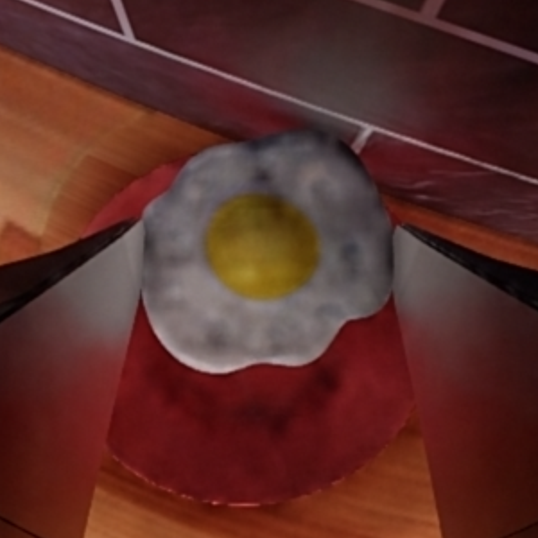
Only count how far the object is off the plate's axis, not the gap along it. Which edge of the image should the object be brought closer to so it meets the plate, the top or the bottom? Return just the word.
bottom
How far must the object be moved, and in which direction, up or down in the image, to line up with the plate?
18 mm down
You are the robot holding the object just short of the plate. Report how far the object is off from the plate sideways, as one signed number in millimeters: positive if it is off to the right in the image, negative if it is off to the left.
+3 mm
